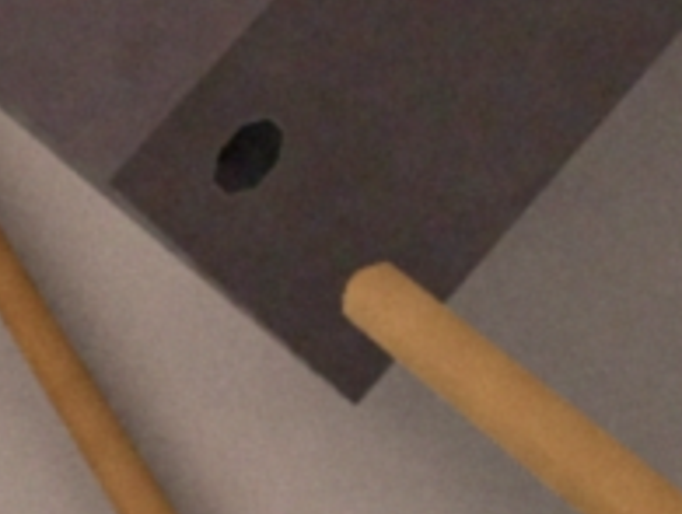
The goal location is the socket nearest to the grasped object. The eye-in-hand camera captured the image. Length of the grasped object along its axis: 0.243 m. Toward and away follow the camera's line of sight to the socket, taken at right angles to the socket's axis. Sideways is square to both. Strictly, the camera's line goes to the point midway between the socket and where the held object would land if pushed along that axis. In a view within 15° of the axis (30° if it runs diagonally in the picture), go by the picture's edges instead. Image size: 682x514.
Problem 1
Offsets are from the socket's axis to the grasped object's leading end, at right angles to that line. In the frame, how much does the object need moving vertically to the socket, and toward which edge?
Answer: 2.0 mm, toward the top edge

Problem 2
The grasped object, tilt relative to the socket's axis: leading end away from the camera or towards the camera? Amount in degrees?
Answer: towards, 1 degree
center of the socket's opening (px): (248, 156)
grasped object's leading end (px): (360, 284)
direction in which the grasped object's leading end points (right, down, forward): [-0.72, -0.51, 0.47]
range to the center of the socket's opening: 17.8 cm
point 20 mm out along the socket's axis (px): (441, 309)

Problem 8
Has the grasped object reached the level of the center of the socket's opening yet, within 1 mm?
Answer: no
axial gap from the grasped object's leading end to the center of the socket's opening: 13.4 mm
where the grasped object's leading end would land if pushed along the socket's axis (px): (234, 182)
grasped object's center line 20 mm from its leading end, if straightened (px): (567, 450)
